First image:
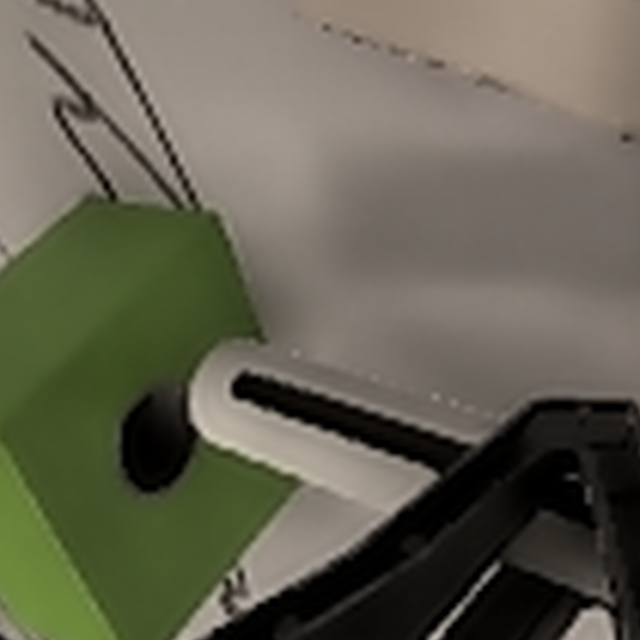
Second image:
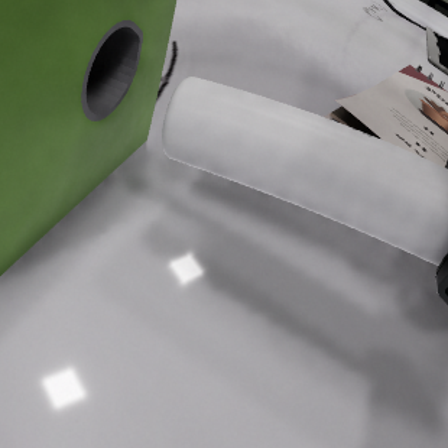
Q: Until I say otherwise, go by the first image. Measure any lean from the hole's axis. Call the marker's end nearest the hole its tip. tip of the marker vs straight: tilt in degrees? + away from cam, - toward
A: +7°
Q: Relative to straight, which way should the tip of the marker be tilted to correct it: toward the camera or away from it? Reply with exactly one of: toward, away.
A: toward
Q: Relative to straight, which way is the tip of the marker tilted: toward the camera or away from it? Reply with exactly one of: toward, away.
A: away
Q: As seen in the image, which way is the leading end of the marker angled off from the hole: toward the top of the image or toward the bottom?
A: top
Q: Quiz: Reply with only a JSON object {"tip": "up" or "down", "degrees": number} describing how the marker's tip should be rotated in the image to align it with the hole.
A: {"tip": "down", "degrees": 4}
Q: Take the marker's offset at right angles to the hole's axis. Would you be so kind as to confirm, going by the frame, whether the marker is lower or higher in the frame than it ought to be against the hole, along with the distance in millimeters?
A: Higher, 10.3 mm
